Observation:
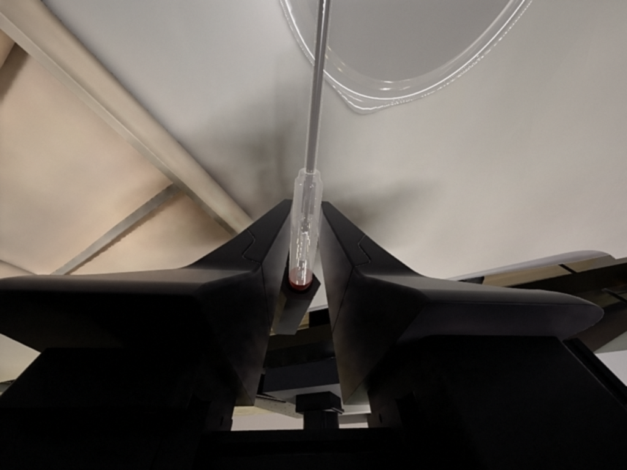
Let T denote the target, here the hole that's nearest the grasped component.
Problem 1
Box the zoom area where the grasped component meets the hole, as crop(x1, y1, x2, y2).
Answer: crop(250, 220, 360, 330)
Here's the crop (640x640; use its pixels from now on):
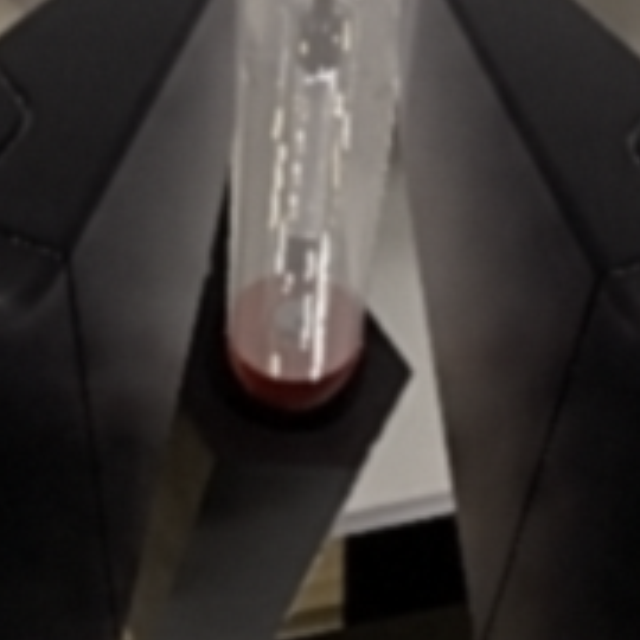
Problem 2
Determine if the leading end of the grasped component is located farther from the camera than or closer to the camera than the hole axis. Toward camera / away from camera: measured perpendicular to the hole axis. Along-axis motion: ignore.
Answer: closer
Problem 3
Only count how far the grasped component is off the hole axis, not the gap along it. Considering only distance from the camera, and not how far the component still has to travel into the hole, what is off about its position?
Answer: It is too close to the camera
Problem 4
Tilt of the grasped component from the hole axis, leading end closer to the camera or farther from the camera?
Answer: farther
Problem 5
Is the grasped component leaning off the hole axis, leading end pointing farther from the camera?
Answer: yes
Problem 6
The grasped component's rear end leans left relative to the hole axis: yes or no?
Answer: yes
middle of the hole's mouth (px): (285, 358)
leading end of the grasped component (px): (291, 369)
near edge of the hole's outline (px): (258, 425)
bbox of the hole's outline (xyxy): [202, 291, 365, 432]
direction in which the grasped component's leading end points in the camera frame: [-0.10, 0.76, 0.65]
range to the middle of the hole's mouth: 13.9 cm
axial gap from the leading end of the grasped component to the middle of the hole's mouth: 2.7 mm
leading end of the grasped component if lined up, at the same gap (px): (290, 344)
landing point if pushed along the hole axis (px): (286, 382)
